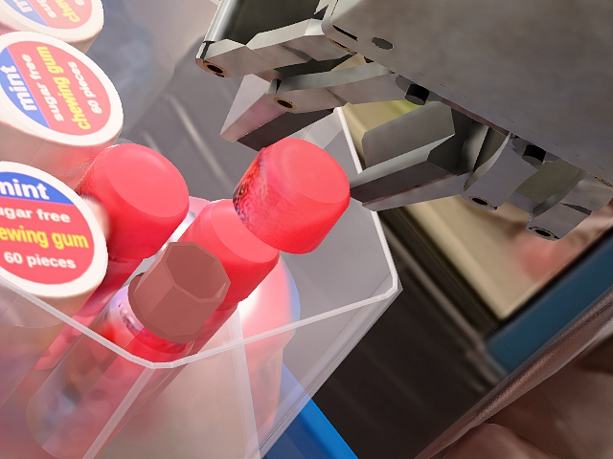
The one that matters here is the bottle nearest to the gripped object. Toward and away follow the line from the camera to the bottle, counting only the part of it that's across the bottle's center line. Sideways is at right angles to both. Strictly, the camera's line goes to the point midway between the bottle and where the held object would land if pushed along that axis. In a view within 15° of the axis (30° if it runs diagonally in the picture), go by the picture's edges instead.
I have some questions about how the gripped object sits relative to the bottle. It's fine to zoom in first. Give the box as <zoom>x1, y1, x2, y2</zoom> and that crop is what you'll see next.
<zoom>120, 140, 340, 360</zoom>
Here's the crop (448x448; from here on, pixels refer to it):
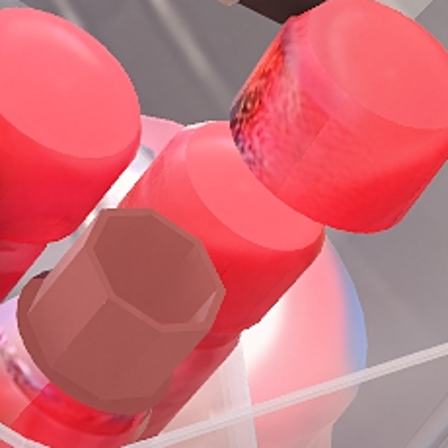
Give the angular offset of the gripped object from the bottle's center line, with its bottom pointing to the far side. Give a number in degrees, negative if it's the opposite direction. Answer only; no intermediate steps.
-1
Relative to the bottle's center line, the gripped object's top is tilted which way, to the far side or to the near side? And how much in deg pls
far side, 1 degree
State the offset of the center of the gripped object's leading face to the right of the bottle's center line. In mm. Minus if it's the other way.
7.3
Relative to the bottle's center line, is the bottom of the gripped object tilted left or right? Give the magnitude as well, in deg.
right, 4 degrees
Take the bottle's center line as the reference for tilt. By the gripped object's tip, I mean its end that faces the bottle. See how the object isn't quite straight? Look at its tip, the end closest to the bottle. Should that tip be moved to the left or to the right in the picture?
Left
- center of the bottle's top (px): (156, 268)
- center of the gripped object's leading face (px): (320, 156)
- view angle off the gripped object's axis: 55 degrees
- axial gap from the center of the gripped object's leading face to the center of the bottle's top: 32.1 mm
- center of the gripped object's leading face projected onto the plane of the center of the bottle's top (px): (203, 291)
